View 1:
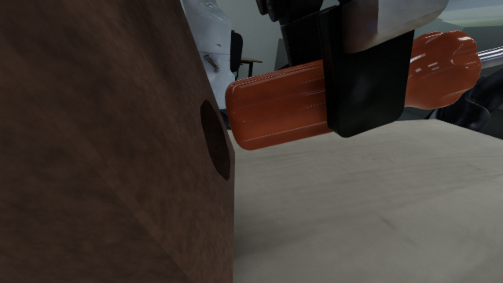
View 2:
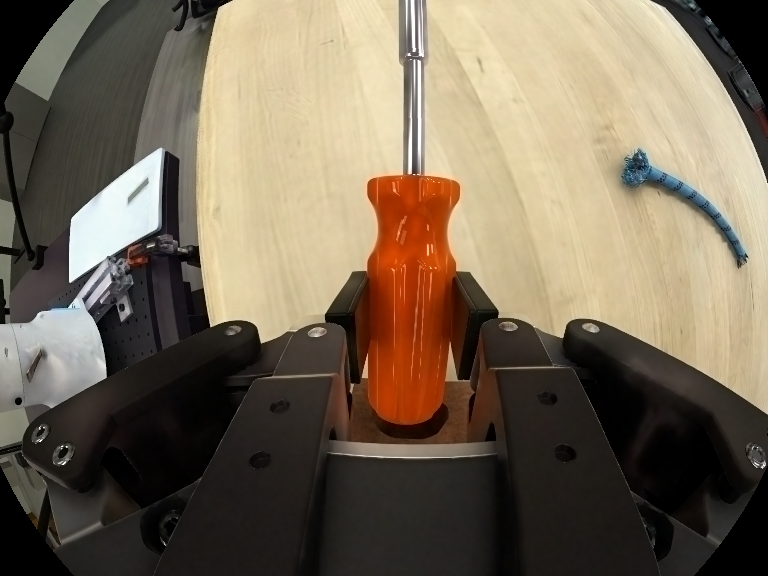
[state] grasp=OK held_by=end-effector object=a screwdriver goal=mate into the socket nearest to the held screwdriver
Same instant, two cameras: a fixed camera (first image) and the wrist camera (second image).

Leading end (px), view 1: [231, 119]
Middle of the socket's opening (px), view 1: [217, 139]
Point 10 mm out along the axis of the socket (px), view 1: [240, 133]
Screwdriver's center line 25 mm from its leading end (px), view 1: [290, 105]
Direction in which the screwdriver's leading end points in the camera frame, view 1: [-0.97, 0.23, 0.03]
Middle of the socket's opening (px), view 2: [409, 411]
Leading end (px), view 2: [404, 407]
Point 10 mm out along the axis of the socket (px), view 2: [410, 394]
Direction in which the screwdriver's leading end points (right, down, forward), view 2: [-0.01, 0.96, 0.27]
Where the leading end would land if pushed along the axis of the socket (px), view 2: [403, 421]
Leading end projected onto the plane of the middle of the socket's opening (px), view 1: [213, 124]
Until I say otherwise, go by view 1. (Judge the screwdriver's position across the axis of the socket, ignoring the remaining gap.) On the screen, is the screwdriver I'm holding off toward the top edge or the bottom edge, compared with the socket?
top
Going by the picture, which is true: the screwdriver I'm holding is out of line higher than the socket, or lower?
higher
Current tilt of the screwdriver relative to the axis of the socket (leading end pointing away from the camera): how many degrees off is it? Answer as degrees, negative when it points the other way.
-1
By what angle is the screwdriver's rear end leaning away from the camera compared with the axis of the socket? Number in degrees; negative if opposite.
1
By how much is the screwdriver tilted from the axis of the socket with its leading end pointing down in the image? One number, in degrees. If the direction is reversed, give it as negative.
-2
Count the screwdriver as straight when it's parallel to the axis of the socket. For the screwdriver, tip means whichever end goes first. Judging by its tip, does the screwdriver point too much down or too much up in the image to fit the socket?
up
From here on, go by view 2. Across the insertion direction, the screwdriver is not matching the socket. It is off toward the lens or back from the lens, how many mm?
Toward the lens, 6.4 mm.
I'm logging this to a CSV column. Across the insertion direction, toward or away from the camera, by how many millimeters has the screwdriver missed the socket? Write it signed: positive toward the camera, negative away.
6.4
